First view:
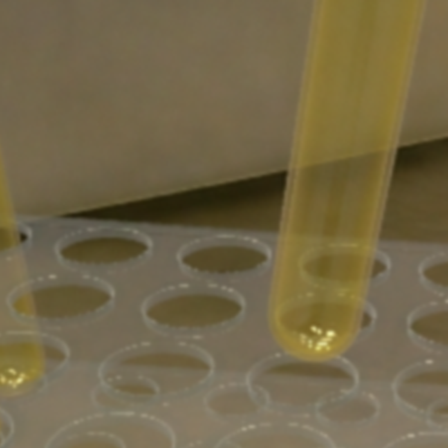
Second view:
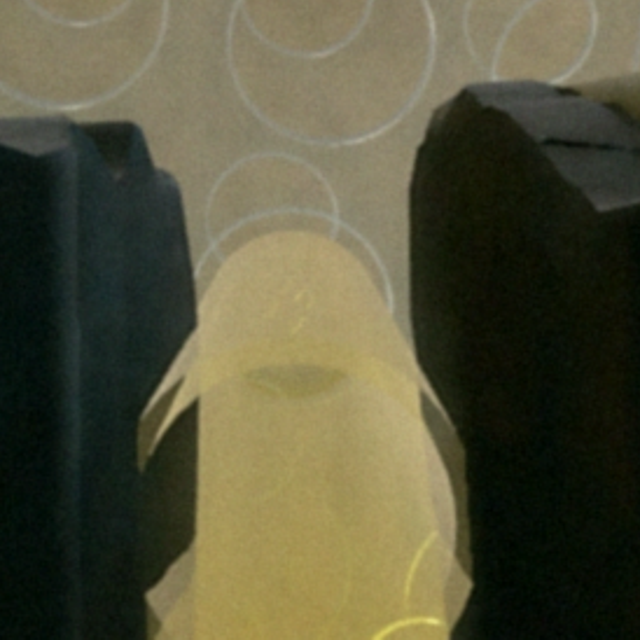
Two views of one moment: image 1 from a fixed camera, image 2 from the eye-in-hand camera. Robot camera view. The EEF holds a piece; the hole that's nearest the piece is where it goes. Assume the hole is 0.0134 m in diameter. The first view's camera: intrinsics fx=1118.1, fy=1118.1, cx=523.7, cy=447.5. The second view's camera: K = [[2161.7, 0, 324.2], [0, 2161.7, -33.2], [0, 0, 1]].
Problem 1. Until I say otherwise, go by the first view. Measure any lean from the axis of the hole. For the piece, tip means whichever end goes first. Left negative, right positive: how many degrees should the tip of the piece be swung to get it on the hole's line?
11°
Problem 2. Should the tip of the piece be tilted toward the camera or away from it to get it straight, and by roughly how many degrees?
Away from the camera, 3°
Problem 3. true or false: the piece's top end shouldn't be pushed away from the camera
true
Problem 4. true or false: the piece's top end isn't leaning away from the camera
false
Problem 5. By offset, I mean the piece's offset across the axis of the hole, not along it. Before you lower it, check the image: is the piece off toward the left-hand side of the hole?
No
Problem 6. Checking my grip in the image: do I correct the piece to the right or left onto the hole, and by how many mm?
Left, 0.7 mm
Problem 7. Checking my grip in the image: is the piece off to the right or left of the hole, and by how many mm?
Right, 0.7 mm
